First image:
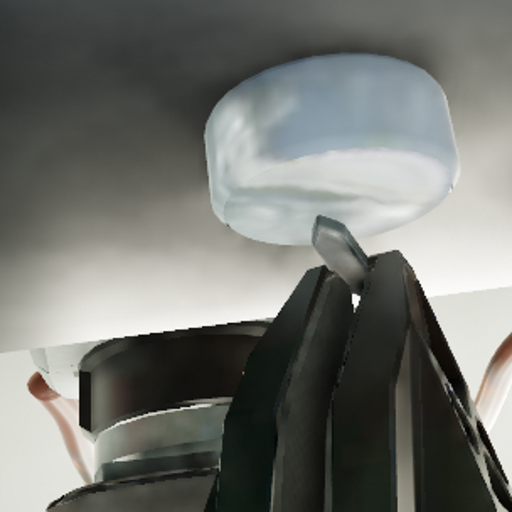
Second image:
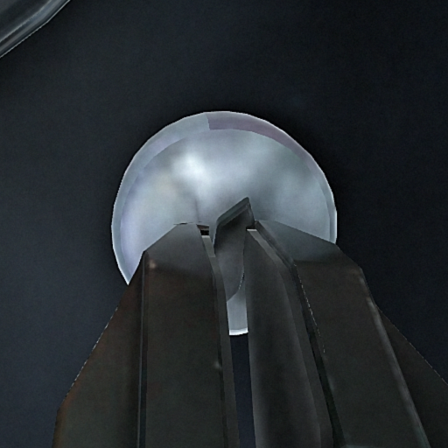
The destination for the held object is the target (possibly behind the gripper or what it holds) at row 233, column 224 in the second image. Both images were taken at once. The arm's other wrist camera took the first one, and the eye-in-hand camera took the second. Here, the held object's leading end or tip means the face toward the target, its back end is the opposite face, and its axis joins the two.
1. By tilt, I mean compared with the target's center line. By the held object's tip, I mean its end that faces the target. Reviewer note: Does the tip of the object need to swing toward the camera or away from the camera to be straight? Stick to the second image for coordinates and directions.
The tip needs to swing 16° away from the camera.
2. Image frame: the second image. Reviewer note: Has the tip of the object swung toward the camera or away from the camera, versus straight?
The tip has swung 16° toward the camera.
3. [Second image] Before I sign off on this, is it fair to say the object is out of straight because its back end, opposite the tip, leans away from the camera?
Yes
